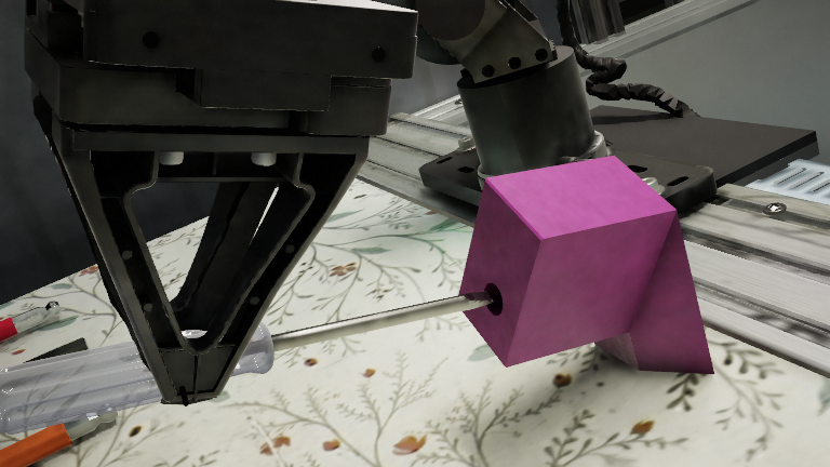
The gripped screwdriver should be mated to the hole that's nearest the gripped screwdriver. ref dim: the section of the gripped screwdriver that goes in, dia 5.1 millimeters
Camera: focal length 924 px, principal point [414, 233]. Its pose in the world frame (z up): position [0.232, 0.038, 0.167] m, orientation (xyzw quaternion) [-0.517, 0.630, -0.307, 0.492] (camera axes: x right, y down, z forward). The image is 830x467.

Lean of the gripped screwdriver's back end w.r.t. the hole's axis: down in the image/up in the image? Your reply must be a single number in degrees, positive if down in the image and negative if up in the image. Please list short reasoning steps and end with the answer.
Leading end at [489, 296]
50 mm back along its center line: [338, 329]
If it were straight, that would be at [340, 333]
The difference has a component of 4.1 px up in the image
At about 3.57 px/mm, that's 4.1 / 3.57 = 1.1 mm
Its back end leans asin(1.1 / 50) = 1° that way, so its leading end points down in the image
=> -1

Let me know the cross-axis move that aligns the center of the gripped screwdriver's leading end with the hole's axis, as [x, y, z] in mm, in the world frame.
[1.8, 1.6, -1.8]

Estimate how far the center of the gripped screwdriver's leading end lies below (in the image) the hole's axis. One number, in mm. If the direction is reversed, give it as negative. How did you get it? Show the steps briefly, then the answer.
Leading end at [489, 296], hole at [493, 299]
Gap along the axis ≈ 2.7 mm
Pushed straight in, it lands at [497, 295]
Its miss has a component of 3.2 px up in the image
Scale that way ≈ 3.27 px/mm
Offset = 3.2 / 3.27 = 1.0 mm
=> -1.0

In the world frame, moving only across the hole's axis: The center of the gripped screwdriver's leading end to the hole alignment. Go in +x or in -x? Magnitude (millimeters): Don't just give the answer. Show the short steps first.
Move down in the image ≈ 1.0 mm, along [-0.42, 0.03, -0.91]
Move away from the camera ≈ 2.9 mm, along [0.76, 0.56, -0.33]
x: 1.0 × -0.42 + 2.9 × 0.76 = 1.8 mm
=> +x, 1.8 mm

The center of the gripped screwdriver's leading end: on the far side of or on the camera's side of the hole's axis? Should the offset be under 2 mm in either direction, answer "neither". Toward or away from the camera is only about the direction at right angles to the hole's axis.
Camera's side

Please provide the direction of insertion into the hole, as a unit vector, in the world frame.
[0.50, -0.83, -0.26]

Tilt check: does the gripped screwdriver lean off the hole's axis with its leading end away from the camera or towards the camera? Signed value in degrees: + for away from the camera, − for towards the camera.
-1

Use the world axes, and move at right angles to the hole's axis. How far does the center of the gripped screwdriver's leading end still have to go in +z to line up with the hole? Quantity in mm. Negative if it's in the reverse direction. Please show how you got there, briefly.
Move down in the image ≈ 1.0 mm, along [-0.42, 0.03, -0.91]
Move away from the camera ≈ 2.9 mm, along [0.76, 0.56, -0.33]
z: 1.0 × -0.91 + 2.9 × -0.33 = -1.9 mm
=> -1.9

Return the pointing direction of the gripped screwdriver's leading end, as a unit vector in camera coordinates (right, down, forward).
[0.89, -0.15, 0.43]

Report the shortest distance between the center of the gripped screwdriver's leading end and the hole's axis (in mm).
3.0 mm
